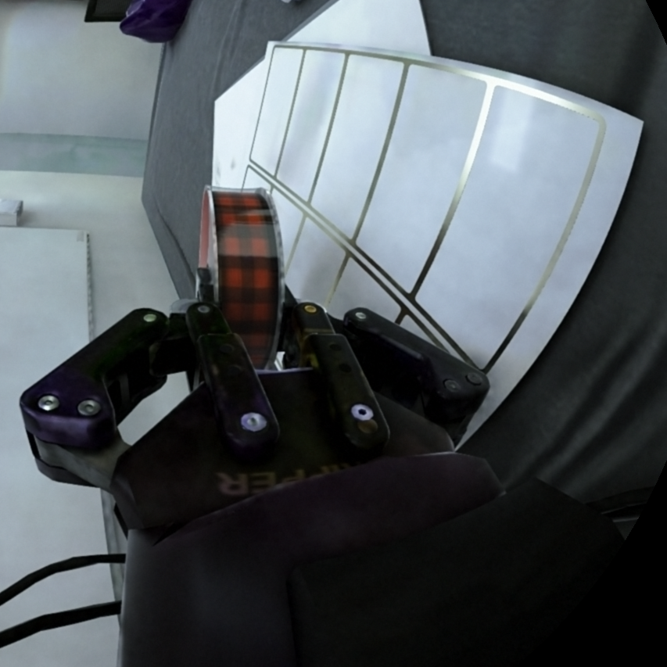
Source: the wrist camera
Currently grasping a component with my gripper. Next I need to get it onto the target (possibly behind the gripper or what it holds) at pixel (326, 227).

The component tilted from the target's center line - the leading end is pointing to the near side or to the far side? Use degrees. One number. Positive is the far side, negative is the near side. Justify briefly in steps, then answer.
If it were straight, the component would be seen about 62° from end-on
It's seen about 77° from end-on
Its tail end leans 77 - 62 = 15° to the far side, so its leading end points to the near side
=> -15

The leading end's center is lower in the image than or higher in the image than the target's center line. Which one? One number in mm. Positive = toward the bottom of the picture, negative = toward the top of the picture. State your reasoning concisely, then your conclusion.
Leading end at (258, 285), target at (326, 227)
Gap along the axis ≈ 50.6 mm
Pushed straight on, it lands at (335, 285)
Its miss has a component of 57.6 px toward the bottom of the picture
Scale that way ≈ 1.74 px/mm
Offset = 57.6 / 1.74 = 33.1 mm
=> 33.1

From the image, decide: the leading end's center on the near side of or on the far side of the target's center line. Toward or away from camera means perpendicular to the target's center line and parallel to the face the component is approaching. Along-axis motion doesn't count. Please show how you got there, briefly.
Leading end at (258, 285), target at (326, 227)
Gap along the axis ≈ 50.6 mm
Pushed straight on, it lands at (335, 285)
Its miss has a component of 12.3 px to the near side
Scale that way ≈ 1.06 px/mm
Offset = 12.3 / 1.06 = 11.6 mm
=> near side
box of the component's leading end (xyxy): [240, 187, 287, 383]
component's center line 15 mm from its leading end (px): (229, 285)
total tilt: 15°
